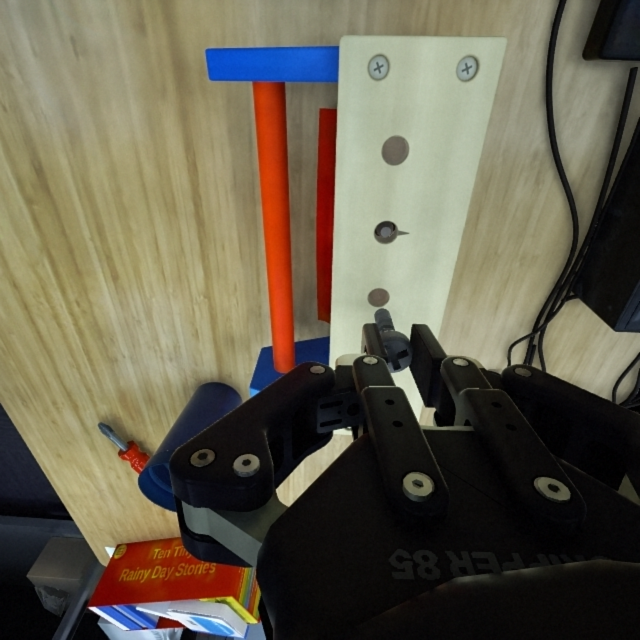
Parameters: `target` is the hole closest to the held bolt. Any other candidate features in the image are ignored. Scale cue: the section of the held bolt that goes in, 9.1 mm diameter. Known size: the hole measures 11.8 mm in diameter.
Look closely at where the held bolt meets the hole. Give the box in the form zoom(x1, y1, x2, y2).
zoom(320, 250, 420, 350)
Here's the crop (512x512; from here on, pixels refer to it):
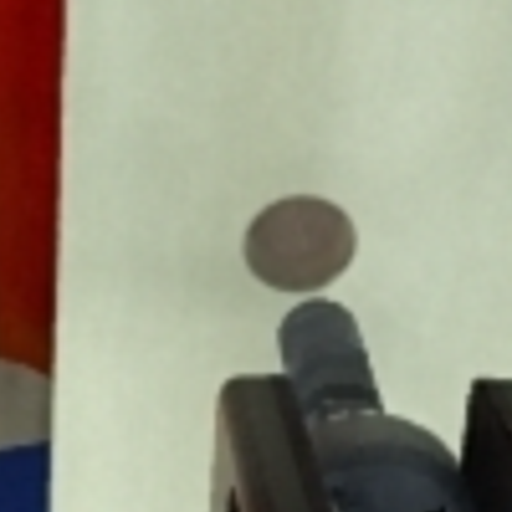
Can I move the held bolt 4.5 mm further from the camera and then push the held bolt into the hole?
No. That move goes the wrong way. Swing the held bolt's tail end 7.4° further from the camera, pivoting on its leading end. Move the held bolt 4.5 mm nearer to the camera. Then guide it straight in.
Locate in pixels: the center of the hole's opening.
[300, 245]
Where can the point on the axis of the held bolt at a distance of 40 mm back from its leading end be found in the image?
[358, 494]
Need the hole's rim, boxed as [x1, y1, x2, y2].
[247, 198, 352, 290]
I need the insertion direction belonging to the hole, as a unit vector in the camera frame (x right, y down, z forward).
[0.05, -0.55, 0.84]
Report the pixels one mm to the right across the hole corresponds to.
8.7
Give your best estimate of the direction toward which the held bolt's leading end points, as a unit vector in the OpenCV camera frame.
[0.05, -0.43, 0.90]
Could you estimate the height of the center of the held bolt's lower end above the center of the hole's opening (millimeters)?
9.4 mm
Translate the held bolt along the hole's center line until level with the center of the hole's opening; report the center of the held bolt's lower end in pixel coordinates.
[307, 277]
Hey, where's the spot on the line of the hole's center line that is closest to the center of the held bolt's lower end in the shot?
[306, 286]
